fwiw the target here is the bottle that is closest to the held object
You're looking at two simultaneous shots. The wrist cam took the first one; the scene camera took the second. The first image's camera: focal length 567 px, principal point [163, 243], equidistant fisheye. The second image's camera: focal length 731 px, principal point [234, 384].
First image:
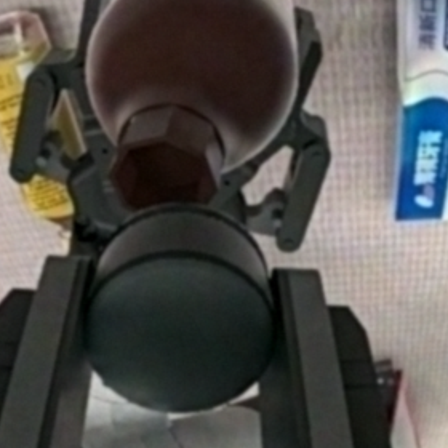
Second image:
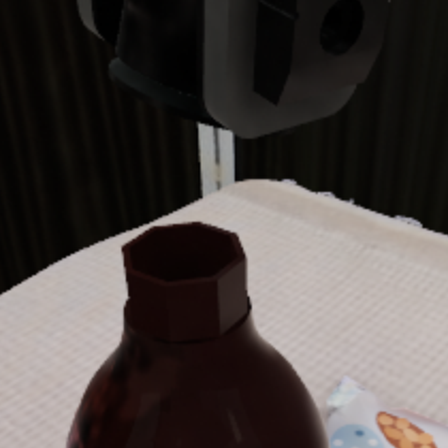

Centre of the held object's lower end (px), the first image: [181, 284]
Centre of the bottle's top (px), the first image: [162, 182]
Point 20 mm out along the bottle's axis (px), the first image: [147, 246]
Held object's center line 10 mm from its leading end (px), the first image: [179, 316]
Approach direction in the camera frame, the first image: [0.14, -0.68, 0.72]
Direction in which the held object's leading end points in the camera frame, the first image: [0.05, -0.43, 0.90]
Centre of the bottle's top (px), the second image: [183, 250]
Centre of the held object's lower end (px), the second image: [204, 97]
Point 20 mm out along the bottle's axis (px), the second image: [175, 146]
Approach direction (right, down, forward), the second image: [0.02, 0.76, 0.65]
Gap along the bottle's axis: 29.8 mm
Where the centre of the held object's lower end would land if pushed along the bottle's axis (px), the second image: [213, 265]
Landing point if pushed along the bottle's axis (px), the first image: [198, 179]

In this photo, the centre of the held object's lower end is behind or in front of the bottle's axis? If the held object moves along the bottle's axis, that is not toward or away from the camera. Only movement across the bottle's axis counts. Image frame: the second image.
In front

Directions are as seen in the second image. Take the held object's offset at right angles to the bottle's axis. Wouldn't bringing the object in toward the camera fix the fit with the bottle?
No

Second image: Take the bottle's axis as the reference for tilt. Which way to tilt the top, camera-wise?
Toward the camera.

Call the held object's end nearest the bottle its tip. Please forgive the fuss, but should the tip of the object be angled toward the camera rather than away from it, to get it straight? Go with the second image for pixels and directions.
No
